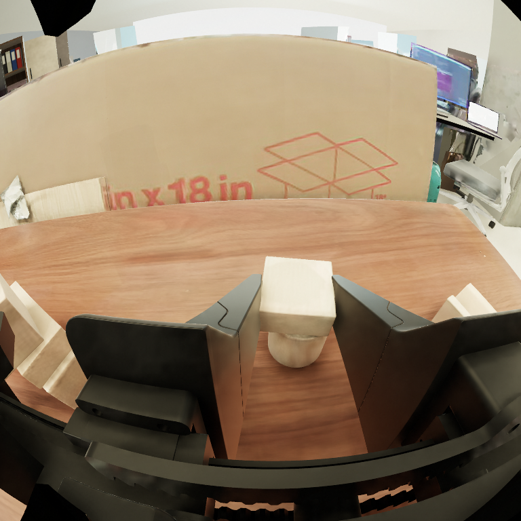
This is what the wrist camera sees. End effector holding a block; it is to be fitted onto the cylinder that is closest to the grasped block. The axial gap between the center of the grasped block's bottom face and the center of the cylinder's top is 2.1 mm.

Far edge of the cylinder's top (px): [306, 286]
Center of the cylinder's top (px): [302, 310]
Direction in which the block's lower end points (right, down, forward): [0.00, 0.72, 0.70]
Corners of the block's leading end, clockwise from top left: [265, 278], [325, 283], [328, 337], [257, 331]

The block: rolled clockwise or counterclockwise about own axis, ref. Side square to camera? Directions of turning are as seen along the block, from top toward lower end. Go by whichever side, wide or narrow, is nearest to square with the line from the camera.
Counterclockwise
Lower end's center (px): [294, 305]
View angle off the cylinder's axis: 37 degrees

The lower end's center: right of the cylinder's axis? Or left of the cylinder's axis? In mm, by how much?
Left, 3.7 mm

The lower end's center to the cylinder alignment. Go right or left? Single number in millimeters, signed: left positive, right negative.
-3.7

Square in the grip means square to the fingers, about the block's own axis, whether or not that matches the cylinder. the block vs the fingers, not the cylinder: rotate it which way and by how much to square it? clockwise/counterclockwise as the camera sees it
counterclockwise, 6°
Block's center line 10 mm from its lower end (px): [297, 291]
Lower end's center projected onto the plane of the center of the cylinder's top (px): [294, 308]

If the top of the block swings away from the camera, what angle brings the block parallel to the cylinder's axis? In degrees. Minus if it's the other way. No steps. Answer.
1
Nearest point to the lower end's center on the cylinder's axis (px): [303, 307]
